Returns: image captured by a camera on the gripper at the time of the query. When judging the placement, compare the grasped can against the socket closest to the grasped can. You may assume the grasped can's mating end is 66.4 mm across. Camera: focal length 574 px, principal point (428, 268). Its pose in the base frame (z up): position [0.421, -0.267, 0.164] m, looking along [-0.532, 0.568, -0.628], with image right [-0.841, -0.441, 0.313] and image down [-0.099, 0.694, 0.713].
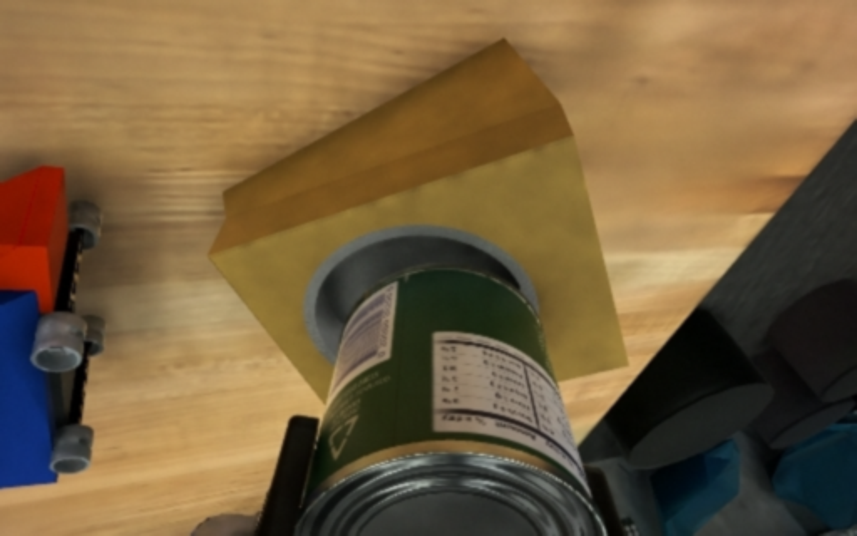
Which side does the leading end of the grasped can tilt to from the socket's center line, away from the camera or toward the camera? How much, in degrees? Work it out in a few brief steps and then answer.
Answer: Leading end at (442, 352)
50 mm back along its center line: (445, 473)
If it were straight, that would be at (444, 498)
The difference has a component of 20.9 px toward the camera
At about 2.12 px/mm, that's 20.9 / 2.12 = 9.9 mm
Its tail end leans asin(9.9 / 50) = 11° that way, so its leading end points away from the camera
Final answer: 11 degrees away
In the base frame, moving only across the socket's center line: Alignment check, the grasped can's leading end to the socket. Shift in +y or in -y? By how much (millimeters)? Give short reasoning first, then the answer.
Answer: Move right ≈ -6.9 mm, along [-0.84, -0.44, 0.32]
Move away from the camera ≈ -6.5 mm, along [-0.42, 0.90, 0.16]
y: -6.9 × -0.44 + -6.5 × 0.9 = -2.8 mm
Final answer: 2.8 mm -y
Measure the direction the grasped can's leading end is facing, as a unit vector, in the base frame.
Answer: [-0.43, 0.18, -0.89]
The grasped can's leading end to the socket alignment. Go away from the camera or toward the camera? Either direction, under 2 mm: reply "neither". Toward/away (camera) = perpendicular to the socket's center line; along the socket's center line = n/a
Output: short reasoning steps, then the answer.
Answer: Leading end at (442, 352), socket at (420, 320)
Gap along the axis ≈ 8.2 mm
Pushed straight in, it lands at (441, 334)
Its miss has a component of 13.8 px away from the camera
Scale that way ≈ 2.14 px/mm
Offset = 13.8 / 2.14 = 6.4 mm
Final answer: toward
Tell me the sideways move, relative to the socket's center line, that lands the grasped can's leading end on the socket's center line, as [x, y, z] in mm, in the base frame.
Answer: [8.5, -2.7, -3.2]
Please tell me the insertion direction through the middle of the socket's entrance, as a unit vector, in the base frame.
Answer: [-0.35, 0.00, -0.94]
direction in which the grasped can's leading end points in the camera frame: [0.00, -0.47, 0.88]
